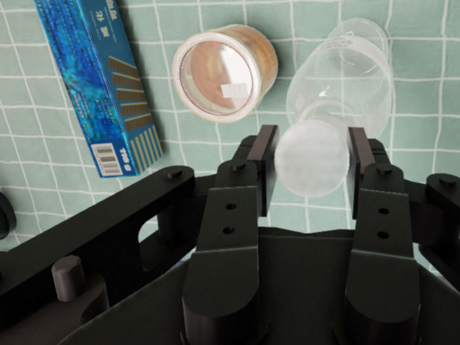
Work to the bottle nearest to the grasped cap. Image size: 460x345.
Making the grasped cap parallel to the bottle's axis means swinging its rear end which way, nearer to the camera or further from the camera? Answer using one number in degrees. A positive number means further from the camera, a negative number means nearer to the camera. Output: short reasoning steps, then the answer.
If it were straight, the grasped cap would be seen about 30° from end-on
It's seen about 10° from end-on
Its rear end leans 30 - 10 = 20° nearer to the camera, so its leading end points further from the camera
Answer: 20
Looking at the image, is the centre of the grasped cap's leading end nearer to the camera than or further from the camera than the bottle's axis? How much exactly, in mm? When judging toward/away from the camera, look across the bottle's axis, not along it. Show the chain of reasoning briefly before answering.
Leading end at (312, 154), bottle at (324, 142)
Gap along the axis ≈ 8.0 mm
Pushed straight on, it lands at (315, 146)
Its miss has a component of 7.0 px further from the camera
Scale that way ≈ 1.99 px/mm
Offset = 7.0 / 1.99 = 3.5 mm
Answer: 3.5 mm further
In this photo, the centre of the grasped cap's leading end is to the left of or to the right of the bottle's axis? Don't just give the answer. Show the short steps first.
Leading end at (312, 154), bottle at (324, 142)
Gap along the axis ≈ 8.0 mm
Pushed straight on, it lands at (315, 146)
Its miss has a component of 7.5 px to the left
Scale that way ≈ 2.24 px/mm
Offset = 7.5 / 2.24 = 3.3 mm
Answer: left
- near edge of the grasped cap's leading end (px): (323, 121)
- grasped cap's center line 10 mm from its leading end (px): (311, 158)
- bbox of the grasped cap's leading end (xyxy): [276, 119, 347, 189]
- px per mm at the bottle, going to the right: 2.3
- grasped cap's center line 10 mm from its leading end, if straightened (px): (307, 166)
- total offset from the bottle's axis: 4.8 mm
